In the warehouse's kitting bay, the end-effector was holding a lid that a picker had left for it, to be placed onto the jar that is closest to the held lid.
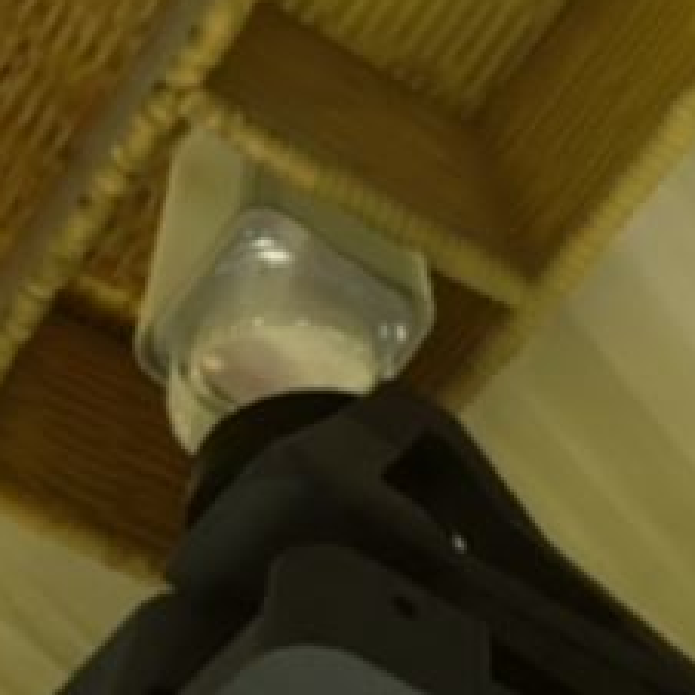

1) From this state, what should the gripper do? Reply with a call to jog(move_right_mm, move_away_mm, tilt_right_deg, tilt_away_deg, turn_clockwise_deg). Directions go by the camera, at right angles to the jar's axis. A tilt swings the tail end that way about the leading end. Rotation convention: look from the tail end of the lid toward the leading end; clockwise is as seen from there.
jog(-6.6, -8.6, 3, 0, 0)
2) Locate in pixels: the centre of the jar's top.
[281, 408]
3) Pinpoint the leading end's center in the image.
[321, 493]
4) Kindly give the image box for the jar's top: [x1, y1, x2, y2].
[168, 314, 394, 492]
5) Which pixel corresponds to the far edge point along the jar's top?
[281, 493]
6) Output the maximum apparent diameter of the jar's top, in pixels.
226 px
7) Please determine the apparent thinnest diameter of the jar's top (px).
178 px
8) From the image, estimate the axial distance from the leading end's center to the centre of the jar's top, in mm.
12.0 mm
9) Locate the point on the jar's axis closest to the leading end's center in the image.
[280, 452]
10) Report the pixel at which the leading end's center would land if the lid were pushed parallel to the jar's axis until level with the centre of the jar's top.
[320, 448]
